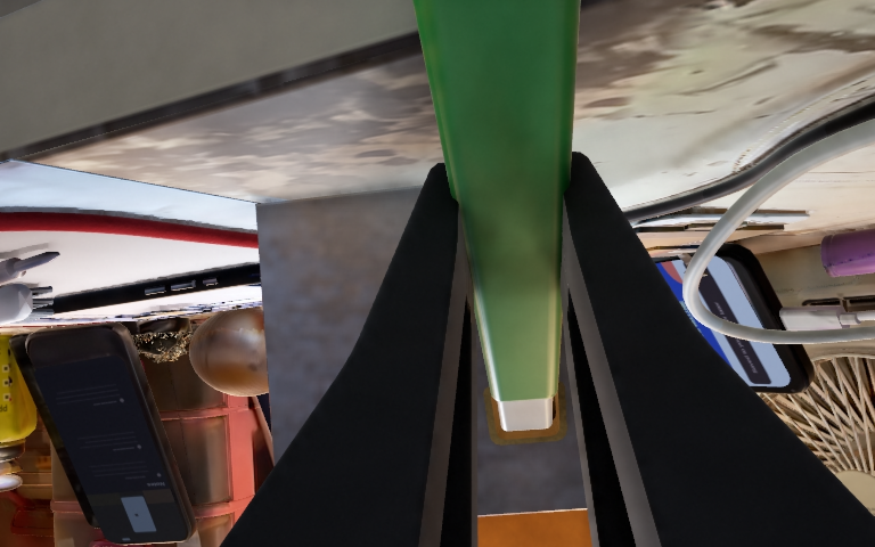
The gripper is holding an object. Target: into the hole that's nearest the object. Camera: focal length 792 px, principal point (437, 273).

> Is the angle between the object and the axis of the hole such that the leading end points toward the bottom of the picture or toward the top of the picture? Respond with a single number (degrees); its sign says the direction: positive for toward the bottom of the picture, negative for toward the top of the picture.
26
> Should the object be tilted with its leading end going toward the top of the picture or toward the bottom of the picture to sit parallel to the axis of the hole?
Up
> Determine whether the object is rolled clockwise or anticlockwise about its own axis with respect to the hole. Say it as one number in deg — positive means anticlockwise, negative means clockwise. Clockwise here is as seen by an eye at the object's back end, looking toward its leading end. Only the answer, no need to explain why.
-1
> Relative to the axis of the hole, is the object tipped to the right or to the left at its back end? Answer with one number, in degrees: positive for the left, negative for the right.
1
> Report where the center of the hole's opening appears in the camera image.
(526, 413)
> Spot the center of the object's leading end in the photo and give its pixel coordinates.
(525, 414)
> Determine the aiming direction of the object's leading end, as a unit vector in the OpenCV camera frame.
[0.12, 0.50, 0.86]
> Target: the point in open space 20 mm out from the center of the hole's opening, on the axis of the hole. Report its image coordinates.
(525, 425)
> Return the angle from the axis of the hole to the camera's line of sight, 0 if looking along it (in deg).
6
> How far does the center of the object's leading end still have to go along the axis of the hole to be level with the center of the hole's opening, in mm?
Unclear when looking along the axis: probably 0 to 10 mm. A look from the side would settle it.
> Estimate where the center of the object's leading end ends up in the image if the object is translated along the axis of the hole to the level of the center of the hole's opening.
(525, 413)
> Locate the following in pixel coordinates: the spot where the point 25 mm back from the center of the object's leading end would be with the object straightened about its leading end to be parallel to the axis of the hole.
(524, 430)
